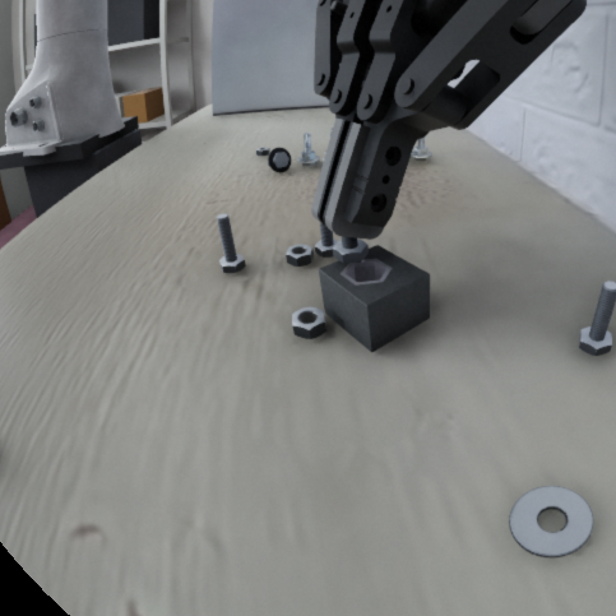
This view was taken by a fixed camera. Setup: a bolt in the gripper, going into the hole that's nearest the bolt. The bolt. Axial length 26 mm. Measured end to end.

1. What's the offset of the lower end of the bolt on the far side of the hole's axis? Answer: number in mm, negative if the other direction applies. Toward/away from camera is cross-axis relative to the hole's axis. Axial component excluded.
9.0
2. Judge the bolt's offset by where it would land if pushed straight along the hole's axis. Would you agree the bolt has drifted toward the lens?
No
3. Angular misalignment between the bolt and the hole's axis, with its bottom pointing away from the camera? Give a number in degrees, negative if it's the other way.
-1
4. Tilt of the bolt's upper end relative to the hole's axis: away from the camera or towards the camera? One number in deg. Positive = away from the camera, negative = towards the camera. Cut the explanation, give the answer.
1
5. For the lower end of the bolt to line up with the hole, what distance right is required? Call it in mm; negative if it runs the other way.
5.1
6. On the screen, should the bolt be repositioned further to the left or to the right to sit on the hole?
It should be repositioned further to the right.
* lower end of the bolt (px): (351, 255)
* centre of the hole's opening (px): (366, 271)
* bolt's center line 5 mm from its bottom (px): (349, 243)
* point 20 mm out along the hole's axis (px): (363, 220)
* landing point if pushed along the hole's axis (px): (351, 259)
